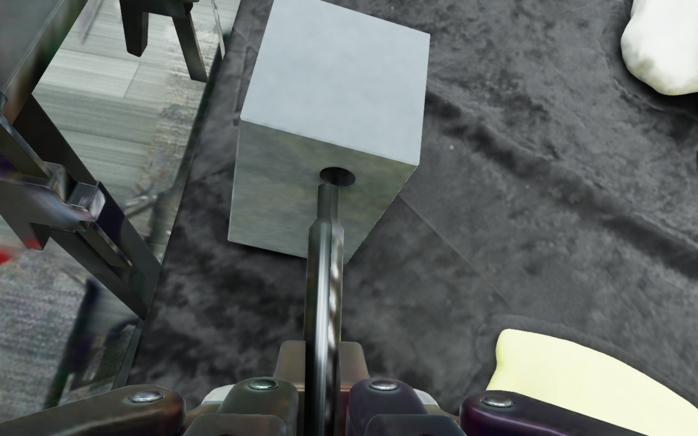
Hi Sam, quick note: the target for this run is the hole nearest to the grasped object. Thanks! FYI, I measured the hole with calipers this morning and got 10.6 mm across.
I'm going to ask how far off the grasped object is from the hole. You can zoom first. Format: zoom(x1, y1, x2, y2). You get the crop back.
zoom(240, 130, 400, 290)
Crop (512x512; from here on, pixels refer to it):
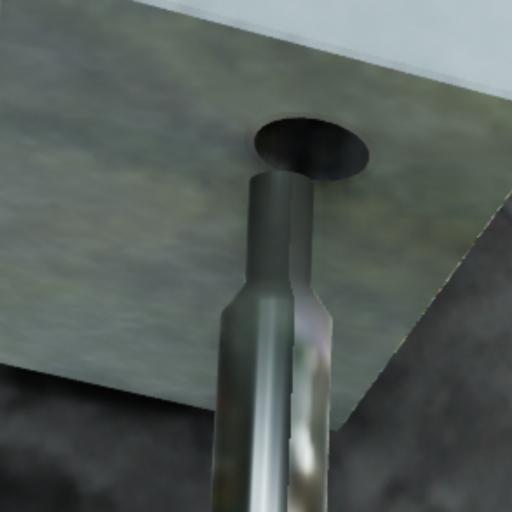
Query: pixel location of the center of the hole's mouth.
(311, 150)
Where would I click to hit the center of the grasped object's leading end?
(281, 183)
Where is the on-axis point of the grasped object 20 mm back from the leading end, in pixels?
(273, 394)
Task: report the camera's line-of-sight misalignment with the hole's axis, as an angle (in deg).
59
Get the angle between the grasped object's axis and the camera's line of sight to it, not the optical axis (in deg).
67
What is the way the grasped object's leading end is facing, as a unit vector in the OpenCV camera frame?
[0.02, -0.94, 0.33]
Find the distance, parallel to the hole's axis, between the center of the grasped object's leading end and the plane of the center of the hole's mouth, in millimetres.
2.2 mm
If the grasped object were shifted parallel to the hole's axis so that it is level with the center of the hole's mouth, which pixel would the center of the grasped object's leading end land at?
(285, 163)
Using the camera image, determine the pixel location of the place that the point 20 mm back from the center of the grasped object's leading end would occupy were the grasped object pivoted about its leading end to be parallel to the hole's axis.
(246, 382)
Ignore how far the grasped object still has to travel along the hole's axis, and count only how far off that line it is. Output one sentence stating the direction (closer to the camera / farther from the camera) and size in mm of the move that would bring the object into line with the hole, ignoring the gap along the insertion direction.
Move it 3.1 mm closer to the camera.
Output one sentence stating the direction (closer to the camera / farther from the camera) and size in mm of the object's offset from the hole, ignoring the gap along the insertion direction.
The object is 3.1 mm farther from the camera.
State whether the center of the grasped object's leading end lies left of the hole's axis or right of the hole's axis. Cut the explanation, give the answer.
left
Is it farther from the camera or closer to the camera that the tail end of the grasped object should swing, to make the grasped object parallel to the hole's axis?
closer
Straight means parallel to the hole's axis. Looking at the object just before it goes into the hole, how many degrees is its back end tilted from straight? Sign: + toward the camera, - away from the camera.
-7°
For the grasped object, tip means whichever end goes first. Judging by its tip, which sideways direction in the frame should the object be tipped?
Right
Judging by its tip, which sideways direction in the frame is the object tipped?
Left
